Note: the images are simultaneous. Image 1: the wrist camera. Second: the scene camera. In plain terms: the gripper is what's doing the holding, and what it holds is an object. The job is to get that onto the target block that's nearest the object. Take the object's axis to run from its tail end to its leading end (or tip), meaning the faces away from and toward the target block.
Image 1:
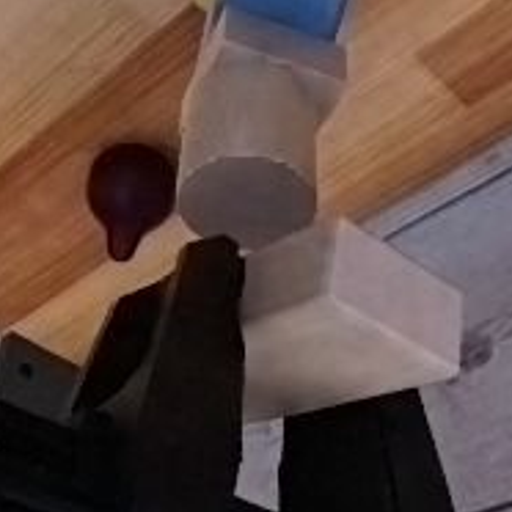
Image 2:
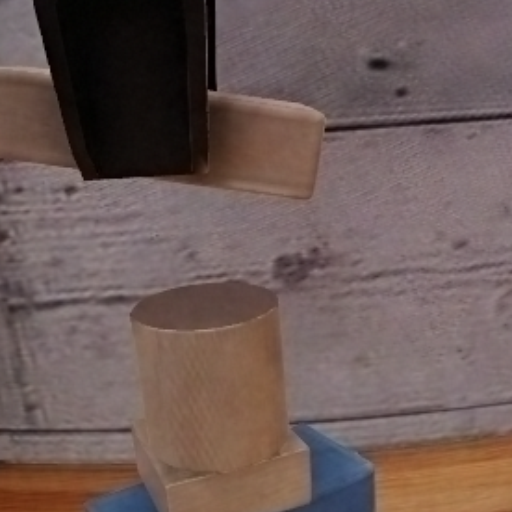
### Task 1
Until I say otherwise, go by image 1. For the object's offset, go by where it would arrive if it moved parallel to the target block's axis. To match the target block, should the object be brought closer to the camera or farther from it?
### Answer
Farther
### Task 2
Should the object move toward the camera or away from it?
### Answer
away
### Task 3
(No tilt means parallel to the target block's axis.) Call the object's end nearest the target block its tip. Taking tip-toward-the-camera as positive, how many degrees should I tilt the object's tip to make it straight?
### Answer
-11 degrees
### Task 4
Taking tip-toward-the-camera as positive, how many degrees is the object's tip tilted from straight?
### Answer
11 degrees
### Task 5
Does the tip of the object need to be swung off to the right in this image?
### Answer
No.
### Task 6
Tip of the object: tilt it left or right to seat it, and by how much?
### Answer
Left by 8°
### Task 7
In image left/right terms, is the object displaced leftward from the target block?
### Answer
No
